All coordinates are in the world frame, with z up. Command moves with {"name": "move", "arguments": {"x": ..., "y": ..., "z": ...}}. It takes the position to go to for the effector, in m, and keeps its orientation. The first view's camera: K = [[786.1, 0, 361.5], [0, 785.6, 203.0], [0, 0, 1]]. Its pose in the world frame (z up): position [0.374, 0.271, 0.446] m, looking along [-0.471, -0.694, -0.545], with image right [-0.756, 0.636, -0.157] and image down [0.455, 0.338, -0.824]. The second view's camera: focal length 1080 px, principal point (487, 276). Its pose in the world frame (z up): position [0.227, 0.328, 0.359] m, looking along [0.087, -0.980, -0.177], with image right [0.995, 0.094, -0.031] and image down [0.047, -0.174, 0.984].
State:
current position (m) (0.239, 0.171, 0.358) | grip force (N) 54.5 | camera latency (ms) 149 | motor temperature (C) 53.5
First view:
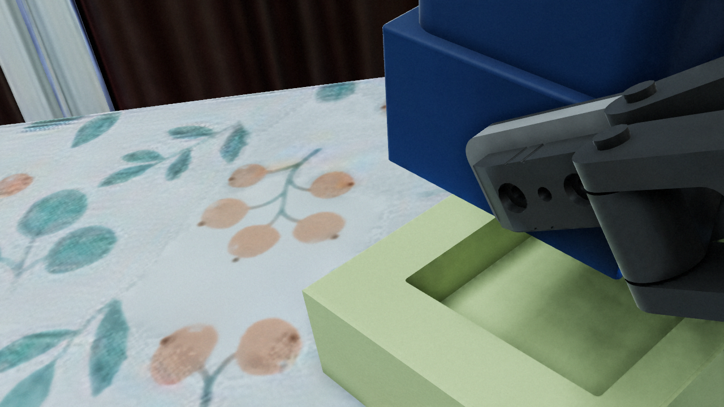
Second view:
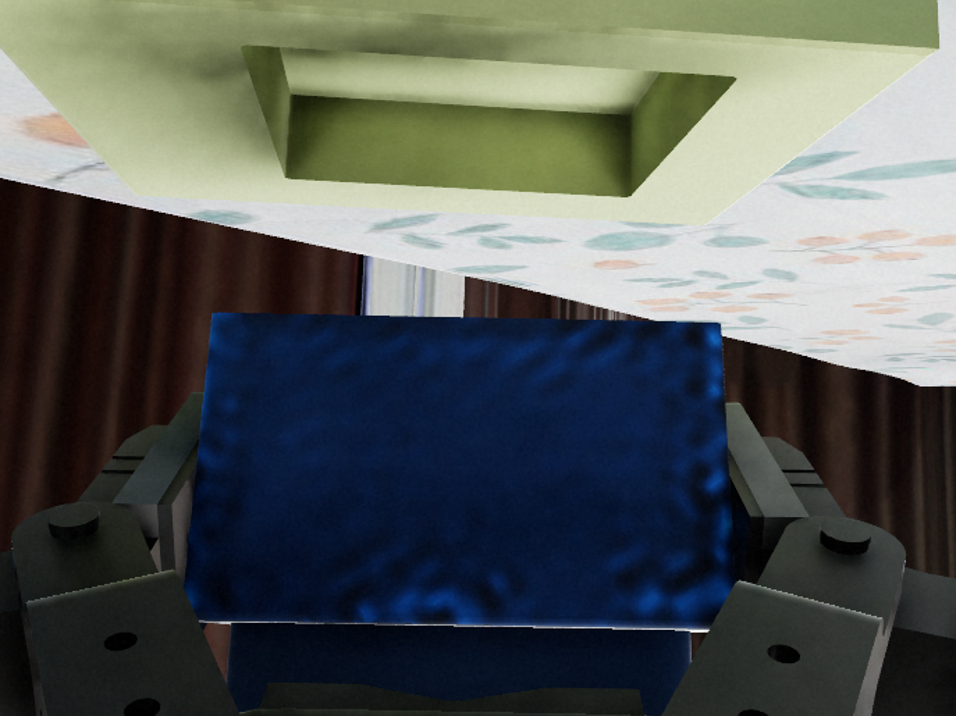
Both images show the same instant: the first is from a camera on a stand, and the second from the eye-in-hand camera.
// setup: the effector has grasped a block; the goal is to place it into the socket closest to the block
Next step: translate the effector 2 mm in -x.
{"name": "move", "arguments": {"x": 0.237, "y": 0.171, "z": 0.358}}

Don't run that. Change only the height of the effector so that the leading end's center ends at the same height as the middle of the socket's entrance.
{"name": "move", "arguments": {"x": 0.239, "y": 0.171, "z": 0.320}}
